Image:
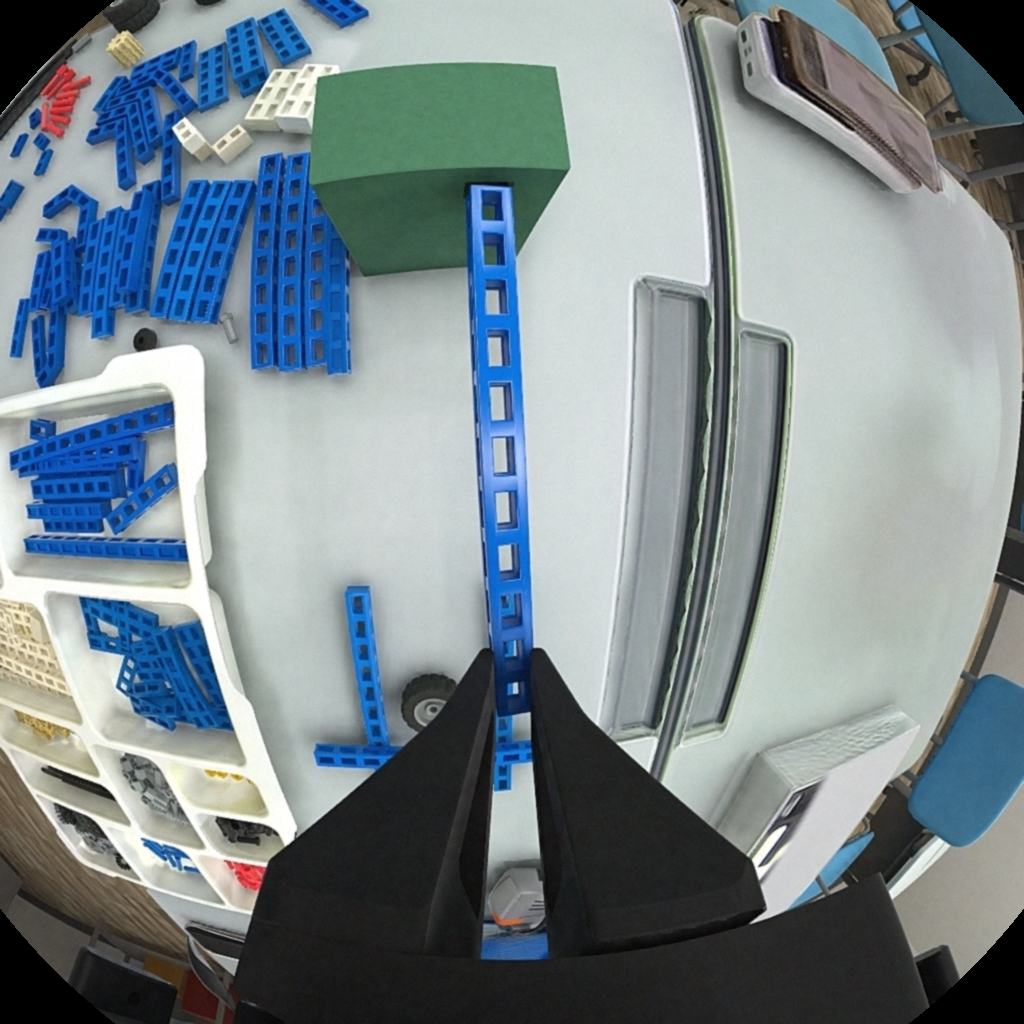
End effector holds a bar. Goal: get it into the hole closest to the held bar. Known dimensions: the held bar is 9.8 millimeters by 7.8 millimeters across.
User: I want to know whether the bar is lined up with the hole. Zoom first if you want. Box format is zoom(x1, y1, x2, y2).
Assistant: zoom(380, 90, 610, 320)
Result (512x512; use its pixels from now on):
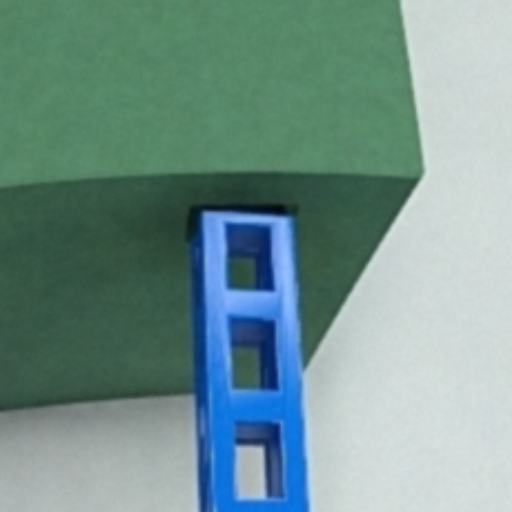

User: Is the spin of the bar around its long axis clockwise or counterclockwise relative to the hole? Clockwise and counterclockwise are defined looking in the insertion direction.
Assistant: clockwise

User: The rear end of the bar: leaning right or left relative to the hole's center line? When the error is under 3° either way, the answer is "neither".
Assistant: neither

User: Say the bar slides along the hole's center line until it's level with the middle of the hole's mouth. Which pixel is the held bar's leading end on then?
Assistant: (238, 199)

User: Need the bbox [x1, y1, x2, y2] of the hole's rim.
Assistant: [183, 204, 300, 243]

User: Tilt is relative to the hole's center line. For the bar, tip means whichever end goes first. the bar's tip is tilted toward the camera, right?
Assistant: no

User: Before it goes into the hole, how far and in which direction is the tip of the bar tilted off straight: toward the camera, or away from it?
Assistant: 5° away from the camera

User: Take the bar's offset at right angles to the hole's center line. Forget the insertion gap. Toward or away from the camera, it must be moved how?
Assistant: Away from the camera

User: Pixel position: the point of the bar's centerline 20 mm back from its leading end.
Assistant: (247, 390)

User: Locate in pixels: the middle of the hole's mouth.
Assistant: (240, 223)

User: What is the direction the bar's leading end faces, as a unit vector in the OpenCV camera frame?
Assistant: [-0.05, -0.98, -0.17]

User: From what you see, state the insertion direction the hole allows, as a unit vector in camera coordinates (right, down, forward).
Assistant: [-0.07, -0.96, -0.25]
